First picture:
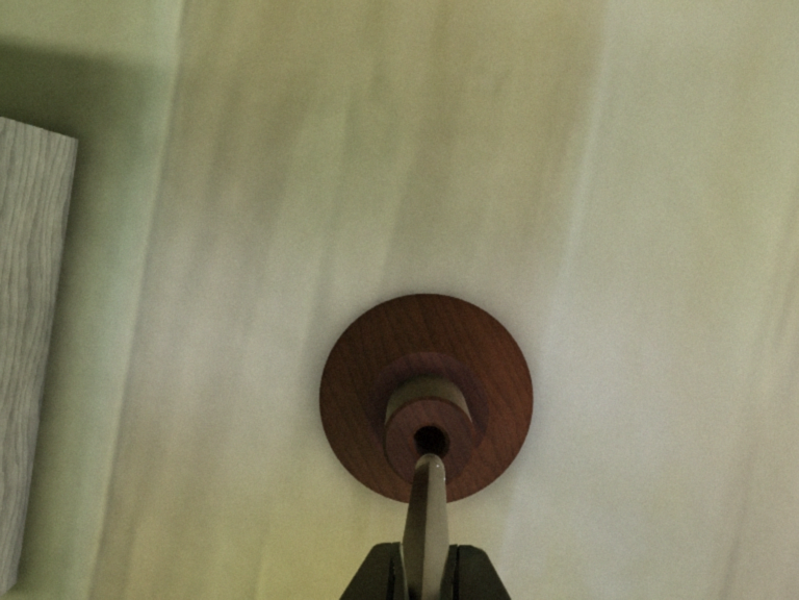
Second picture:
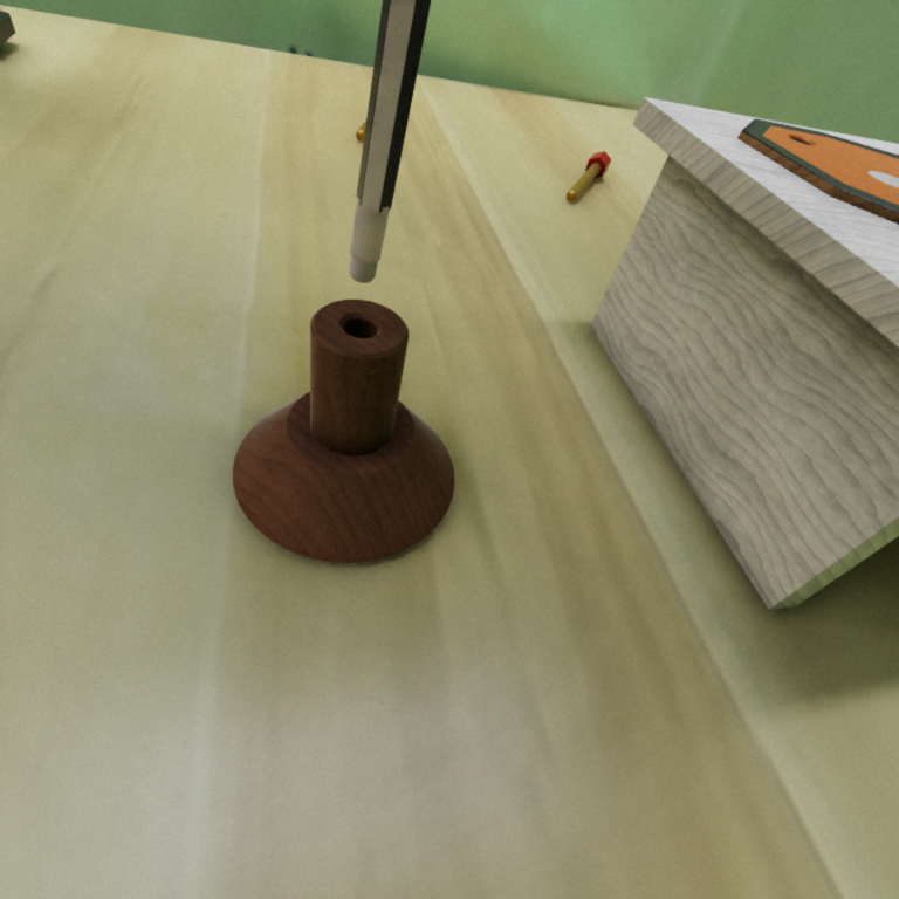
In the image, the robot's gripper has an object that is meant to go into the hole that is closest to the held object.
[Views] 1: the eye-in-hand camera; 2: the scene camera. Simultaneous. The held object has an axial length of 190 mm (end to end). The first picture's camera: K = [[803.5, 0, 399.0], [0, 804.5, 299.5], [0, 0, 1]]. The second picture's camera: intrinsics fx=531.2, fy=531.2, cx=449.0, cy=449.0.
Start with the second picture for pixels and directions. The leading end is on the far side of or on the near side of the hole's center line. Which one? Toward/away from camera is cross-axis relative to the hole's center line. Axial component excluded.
Far side
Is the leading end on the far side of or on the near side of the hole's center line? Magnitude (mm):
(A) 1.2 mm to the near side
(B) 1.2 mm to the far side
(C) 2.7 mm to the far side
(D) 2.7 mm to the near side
C
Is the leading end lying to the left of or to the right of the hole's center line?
Left
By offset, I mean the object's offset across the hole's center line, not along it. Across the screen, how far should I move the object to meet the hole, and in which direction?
0.8 mm to the right
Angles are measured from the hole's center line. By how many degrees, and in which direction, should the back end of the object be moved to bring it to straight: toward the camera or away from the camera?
7°, away from the camera
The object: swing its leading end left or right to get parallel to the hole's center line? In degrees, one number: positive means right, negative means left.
4
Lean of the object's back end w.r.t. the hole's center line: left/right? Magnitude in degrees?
Right, 4°
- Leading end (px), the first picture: (430, 465)
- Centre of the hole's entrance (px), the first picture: (429, 442)
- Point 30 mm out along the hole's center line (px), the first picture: (431, 474)
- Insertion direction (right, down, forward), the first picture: [0.02, -0.08, 1.00]
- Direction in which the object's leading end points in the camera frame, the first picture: [0.04, 0.06, 1.00]
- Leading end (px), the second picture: (361, 276)
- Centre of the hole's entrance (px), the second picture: (360, 325)
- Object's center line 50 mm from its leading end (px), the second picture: (399, 45)
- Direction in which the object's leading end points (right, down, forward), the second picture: [-0.26, 0.57, 0.78]
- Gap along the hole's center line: 12.7 mm
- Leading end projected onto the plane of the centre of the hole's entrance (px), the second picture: (358, 318)
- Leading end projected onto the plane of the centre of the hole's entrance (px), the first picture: (429, 452)
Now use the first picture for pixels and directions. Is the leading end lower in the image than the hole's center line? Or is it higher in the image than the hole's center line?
Lower
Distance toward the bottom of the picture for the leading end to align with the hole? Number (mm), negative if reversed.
-2.8
